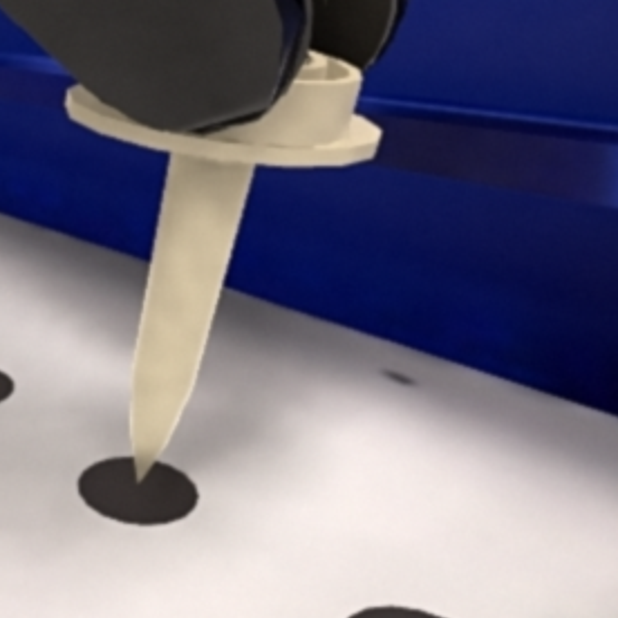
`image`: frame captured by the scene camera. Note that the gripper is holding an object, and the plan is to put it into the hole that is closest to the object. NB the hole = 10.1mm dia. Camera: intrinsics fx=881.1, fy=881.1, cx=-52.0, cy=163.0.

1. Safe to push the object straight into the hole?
Not yet. Tilt the object's back end 9 degrees left and 5 degrees to the far side, pivoting on its leading end. Then push it straight in.
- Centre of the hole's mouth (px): [137, 489]
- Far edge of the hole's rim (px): [137, 457]
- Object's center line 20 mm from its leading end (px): [185, 276]
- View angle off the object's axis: 54 degrees
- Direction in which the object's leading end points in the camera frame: [-0.12, 0.94, 0.33]
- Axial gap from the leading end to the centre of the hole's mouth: 0.4 mm
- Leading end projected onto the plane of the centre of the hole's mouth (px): [138, 488]
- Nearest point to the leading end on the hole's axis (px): [137, 484]
